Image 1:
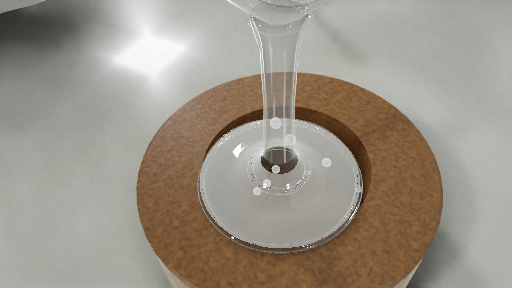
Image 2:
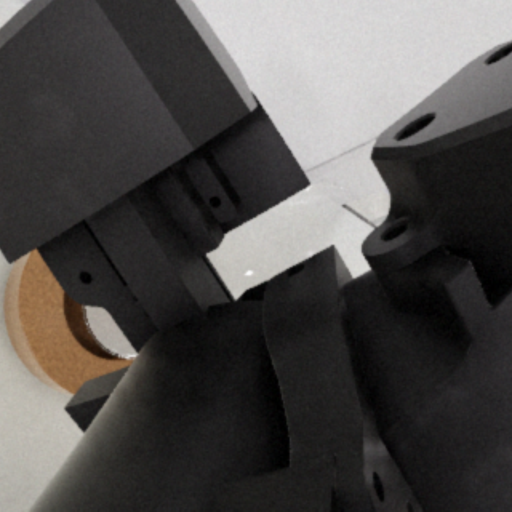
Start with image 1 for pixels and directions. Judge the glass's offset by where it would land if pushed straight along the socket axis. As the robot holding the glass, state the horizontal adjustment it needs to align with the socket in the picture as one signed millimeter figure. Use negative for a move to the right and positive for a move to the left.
-2 mm
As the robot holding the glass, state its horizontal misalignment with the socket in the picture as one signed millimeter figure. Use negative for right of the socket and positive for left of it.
+2 mm
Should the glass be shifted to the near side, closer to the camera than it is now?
No
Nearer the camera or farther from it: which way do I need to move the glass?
Farther from it.
